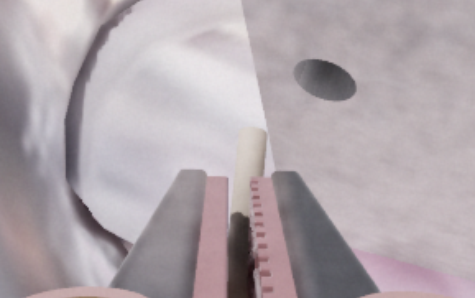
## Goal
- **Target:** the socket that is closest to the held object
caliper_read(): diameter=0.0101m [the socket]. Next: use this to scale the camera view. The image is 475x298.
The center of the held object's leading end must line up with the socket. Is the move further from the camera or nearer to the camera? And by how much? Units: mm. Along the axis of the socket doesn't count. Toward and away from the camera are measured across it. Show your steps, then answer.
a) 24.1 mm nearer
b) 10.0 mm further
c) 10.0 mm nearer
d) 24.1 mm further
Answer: Leading end at [253, 133], socket at [324, 81]
Gap along the axis ≈ 7.5 mm
Pushed straight in, it lands at [268, 94]
Its miss has a component of 34.0 px further from the camera
Scale that way ≈ 3.4 px/mm
Offset = 34.0 / 3.4 = 10.0 mm
Final answer: c
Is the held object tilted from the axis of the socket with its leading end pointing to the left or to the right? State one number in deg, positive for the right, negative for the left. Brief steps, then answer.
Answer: Leading end at [253, 133]
20 mm back along its center line: [241, 250]
If it were straight, that would be at [211, 243]
The difference has a component of 31.0 px to the right
At about 6.34 px/mm, that's 31.0 / 6.34 = 4.9 mm
Its tail end leans asin(4.9 / 20) = 14° that way, so its leading end points to the left
Final answer: -14
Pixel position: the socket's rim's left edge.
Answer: [293, 68]
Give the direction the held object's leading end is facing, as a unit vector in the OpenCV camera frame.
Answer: [0.09, -0.98, 0.20]
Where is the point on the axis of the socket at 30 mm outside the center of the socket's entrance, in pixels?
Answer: [260, 256]
